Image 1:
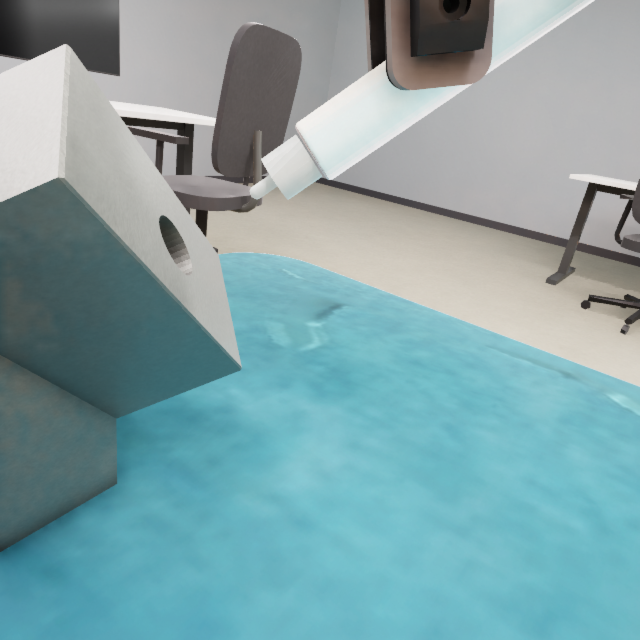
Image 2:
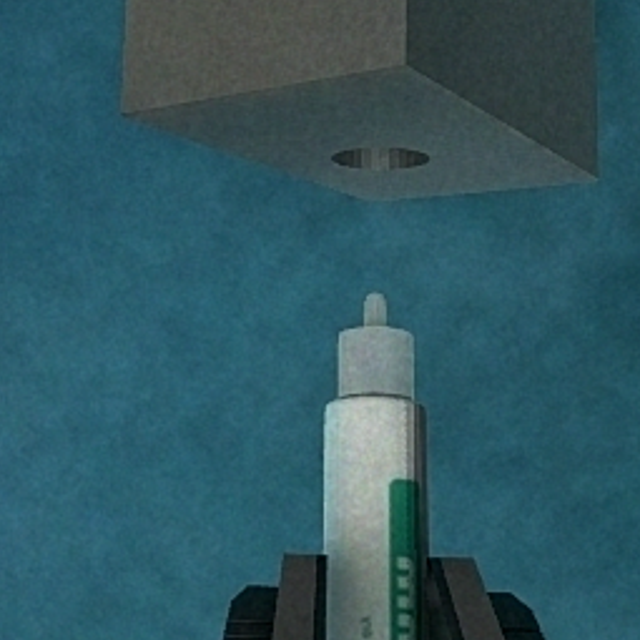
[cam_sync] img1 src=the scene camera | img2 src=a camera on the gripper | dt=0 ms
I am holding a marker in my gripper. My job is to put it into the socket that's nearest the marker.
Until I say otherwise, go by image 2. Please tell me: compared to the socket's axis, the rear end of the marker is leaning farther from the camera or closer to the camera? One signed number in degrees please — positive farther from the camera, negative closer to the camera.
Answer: -12

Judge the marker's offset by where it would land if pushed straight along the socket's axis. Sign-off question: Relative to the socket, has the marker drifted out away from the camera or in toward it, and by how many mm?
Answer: In toward the camera, 4.7 mm
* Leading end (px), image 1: (251, 195)
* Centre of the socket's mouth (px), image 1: (176, 245)
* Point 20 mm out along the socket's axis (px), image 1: (244, 217)
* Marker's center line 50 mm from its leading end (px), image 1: (417, 80)
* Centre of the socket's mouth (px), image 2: (380, 159)
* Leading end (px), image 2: (375, 292)
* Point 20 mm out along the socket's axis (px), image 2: (379, 272)
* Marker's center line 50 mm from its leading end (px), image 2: (376, 609)
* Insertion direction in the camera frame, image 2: [0.03, -0.99, 0.15]
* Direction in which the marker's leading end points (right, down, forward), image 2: [0.03, -0.94, 0.35]
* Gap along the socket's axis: 24.1 mm
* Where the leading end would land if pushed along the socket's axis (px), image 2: (377, 153)
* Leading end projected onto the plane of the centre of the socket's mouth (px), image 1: (167, 230)

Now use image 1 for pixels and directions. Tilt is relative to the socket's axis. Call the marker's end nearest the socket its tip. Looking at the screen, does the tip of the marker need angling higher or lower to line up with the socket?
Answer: Higher

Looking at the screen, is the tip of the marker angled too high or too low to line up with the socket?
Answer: Too low

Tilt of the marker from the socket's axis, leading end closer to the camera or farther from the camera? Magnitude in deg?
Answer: Farther, 1 degree
